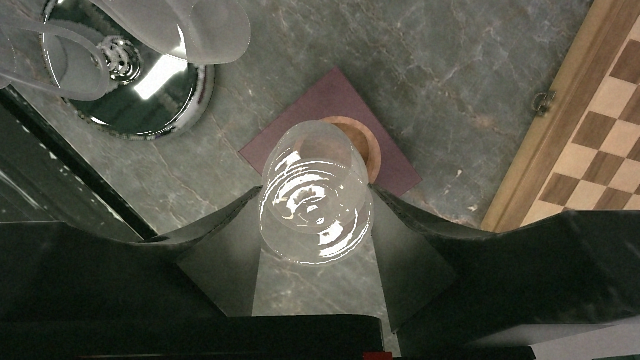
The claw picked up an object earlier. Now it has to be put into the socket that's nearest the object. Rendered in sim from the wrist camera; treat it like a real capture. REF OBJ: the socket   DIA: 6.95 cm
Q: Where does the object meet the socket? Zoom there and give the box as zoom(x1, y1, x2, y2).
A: zoom(240, 90, 460, 310)
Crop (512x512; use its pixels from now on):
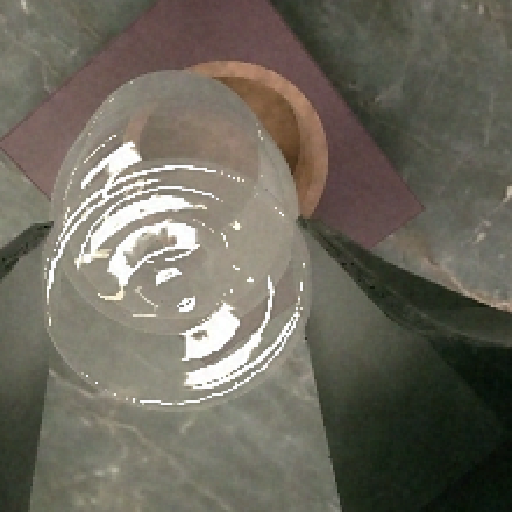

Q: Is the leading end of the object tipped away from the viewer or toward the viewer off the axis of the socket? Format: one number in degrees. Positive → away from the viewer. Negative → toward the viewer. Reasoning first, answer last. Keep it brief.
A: If it were straight, the object would be seen about 15° from end-on
It's seen about 14° from end-on
Its rear end leans 15 - 14 = 1° toward the viewer, so its leading end points away from the viewer
Answer: 1

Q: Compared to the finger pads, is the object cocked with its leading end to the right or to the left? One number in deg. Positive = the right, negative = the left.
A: 0

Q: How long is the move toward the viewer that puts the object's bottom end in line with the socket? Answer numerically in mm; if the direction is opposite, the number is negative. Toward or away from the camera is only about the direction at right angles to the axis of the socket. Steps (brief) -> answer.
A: Leading end at (174, 163), socket at (224, 166)
Gap along the axis ≈ 10.7 mm
Pushed straight in, it lands at (174, 155)
Its miss has a component of 15.4 px toward the viewer
Scale that way ≈ 2.5 px/mm
Offset = 15.4 / 2.5 = 6.2 mm
Answer: -6.2

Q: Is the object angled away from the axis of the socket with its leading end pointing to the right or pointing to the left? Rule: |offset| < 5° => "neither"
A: neither

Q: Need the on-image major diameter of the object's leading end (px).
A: 184 px

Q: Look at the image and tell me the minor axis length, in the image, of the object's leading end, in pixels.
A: 178 px

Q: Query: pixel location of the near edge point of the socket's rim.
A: (217, 76)

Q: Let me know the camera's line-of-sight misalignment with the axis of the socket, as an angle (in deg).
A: 16°

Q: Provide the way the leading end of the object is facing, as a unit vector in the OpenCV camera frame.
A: [-0.02, -0.31, 0.95]

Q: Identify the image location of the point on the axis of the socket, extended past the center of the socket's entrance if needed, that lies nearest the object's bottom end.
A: (225, 174)

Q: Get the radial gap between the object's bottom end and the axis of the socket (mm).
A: 19.6 mm

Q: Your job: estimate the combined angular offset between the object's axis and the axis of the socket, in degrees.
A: 2°
